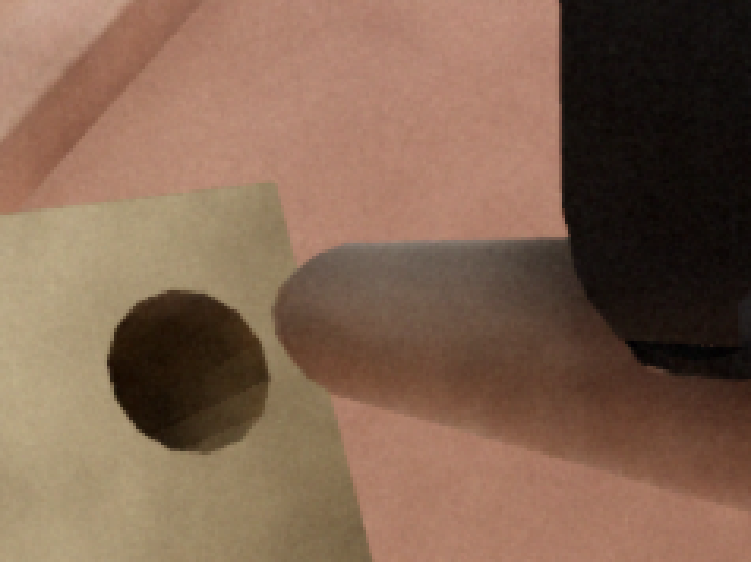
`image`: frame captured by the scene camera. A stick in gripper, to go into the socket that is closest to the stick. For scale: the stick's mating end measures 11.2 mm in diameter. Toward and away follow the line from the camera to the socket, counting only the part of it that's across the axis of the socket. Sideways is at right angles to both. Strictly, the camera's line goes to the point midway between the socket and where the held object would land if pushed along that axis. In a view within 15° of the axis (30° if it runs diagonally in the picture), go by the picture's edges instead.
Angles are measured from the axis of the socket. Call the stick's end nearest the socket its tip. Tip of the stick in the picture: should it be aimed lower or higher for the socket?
lower
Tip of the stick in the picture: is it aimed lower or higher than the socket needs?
higher
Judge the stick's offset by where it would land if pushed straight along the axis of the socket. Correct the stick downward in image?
No
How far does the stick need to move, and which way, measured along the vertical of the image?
1 mm toward the top
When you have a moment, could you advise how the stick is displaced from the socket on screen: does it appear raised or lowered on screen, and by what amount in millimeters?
Lowered, 1 mm
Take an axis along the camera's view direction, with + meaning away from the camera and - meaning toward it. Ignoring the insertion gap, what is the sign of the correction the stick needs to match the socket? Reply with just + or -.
+
